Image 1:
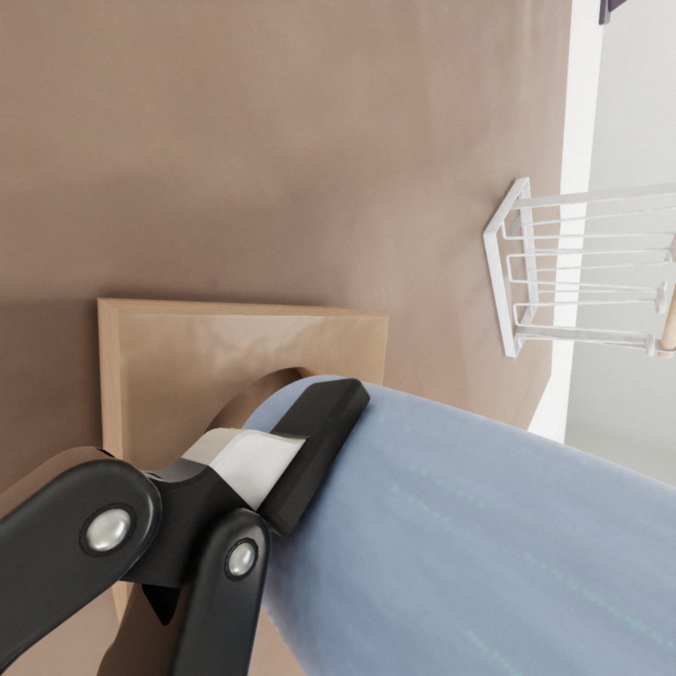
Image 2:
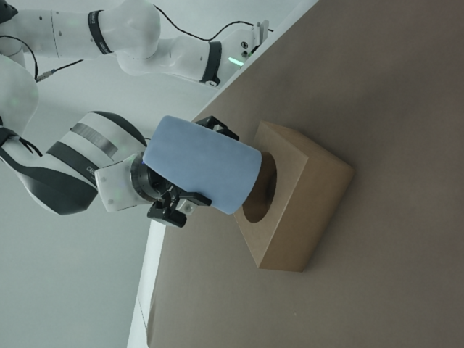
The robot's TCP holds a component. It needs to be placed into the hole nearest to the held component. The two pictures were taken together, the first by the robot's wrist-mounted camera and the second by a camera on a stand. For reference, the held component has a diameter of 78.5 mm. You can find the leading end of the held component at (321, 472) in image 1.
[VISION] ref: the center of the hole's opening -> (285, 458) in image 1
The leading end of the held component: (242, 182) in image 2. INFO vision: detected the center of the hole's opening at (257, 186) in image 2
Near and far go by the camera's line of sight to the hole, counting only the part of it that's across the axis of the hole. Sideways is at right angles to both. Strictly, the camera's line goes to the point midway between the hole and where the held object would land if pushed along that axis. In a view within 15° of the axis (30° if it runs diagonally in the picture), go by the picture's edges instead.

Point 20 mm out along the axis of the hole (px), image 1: (313, 480)
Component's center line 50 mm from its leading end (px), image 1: (416, 538)
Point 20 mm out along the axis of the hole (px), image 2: (242, 183)
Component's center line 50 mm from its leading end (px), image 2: (203, 162)
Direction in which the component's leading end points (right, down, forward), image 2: [0.86, 0.43, 0.25]
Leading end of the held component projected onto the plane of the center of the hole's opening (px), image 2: (259, 185)
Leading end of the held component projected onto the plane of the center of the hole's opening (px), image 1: (291, 450)

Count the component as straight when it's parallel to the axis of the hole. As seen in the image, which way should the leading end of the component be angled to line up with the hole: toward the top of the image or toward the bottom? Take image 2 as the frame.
top

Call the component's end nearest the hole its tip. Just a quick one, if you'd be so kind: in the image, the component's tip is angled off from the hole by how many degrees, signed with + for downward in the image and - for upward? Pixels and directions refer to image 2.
+14°

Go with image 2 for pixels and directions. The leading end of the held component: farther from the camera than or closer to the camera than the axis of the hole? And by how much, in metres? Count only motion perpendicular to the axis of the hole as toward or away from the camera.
Closer, 0.0038 m

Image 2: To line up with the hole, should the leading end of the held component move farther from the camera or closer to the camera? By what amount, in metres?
Farther, 0.0038 m

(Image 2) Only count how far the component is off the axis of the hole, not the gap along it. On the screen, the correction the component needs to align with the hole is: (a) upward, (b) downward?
(b) downward

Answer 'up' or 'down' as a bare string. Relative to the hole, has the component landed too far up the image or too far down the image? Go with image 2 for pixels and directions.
up

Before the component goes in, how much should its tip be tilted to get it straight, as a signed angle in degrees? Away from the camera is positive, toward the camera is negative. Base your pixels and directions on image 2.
+5°
